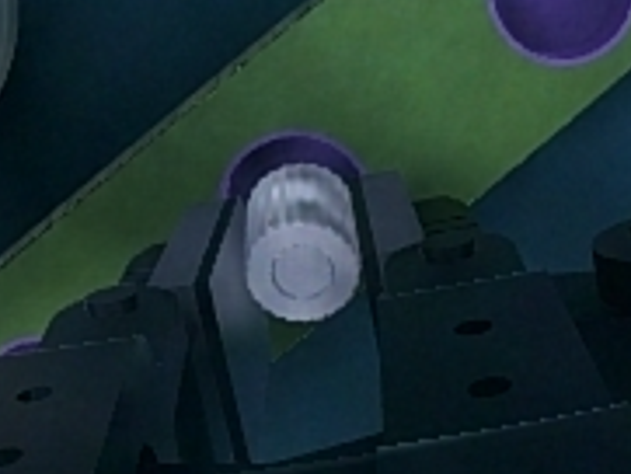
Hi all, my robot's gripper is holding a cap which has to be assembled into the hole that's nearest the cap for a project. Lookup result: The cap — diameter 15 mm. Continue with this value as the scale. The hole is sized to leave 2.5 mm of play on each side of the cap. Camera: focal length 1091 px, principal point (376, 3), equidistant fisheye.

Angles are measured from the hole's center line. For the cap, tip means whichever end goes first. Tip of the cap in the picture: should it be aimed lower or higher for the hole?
lower
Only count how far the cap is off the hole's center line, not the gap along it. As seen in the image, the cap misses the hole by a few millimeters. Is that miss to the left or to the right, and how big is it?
To the right, 1 mm
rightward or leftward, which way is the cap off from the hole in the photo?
rightward
